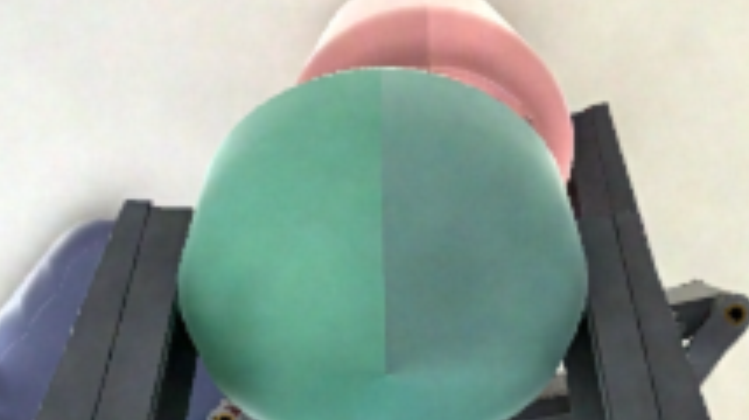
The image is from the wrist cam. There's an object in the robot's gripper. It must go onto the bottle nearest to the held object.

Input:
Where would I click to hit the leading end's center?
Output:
(385,224)
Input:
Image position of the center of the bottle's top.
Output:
(431,192)
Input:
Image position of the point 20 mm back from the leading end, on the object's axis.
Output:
(386,288)
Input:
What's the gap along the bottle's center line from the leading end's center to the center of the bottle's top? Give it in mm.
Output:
18 mm
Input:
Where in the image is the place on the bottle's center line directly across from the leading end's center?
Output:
(435,224)
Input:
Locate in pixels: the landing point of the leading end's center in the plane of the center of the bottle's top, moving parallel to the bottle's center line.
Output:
(386,192)
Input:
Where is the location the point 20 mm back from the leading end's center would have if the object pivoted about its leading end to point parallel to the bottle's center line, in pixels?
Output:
(384,269)
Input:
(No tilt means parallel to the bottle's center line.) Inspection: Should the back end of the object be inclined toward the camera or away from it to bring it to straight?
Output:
The back end should be inclined 12° toward the camera.
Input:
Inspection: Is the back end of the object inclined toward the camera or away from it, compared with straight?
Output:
The back end is inclined 12° away from the camera.
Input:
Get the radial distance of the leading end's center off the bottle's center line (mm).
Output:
10
